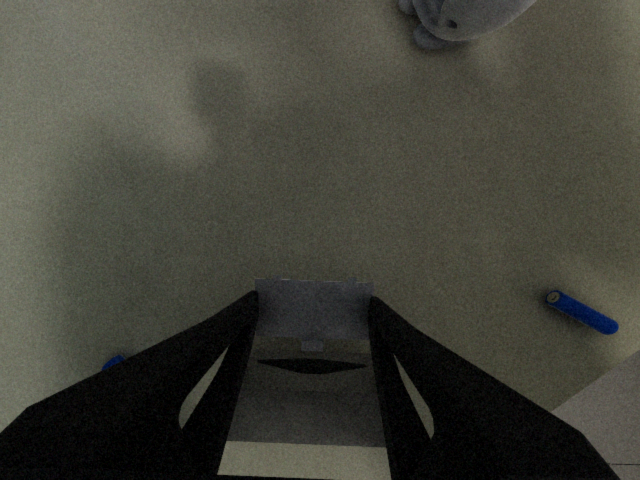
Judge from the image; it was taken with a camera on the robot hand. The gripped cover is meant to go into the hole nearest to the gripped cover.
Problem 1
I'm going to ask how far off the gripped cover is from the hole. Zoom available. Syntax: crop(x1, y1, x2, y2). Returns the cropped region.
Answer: crop(200, 230, 440, 470)
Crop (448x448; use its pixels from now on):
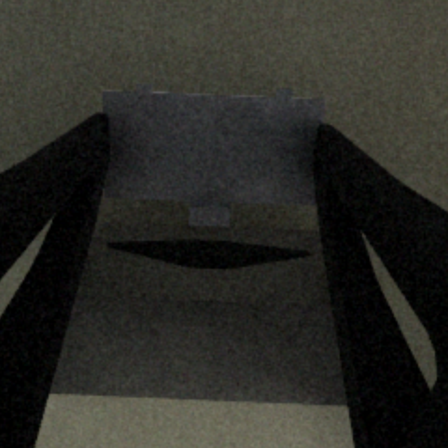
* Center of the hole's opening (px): x=208, y=253
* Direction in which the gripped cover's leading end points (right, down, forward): [-0.04, 0.98, 0.20]
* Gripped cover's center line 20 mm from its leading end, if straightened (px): x=212, y=157

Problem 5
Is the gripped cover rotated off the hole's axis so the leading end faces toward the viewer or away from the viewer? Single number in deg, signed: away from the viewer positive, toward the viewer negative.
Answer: -4.5

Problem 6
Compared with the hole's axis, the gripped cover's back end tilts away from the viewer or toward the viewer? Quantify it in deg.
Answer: 4.5° away
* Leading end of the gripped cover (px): x=209, y=220
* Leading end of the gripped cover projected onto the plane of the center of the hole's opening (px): x=206, y=281
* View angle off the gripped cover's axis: 53.4°
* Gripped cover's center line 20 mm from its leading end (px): x=211, y=153

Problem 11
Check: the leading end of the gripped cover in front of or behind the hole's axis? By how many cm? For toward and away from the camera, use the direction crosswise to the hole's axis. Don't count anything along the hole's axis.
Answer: 1.0 cm in front

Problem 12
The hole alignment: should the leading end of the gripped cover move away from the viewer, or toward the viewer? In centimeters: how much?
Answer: 1.0 cm away
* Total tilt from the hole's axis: 4.5°
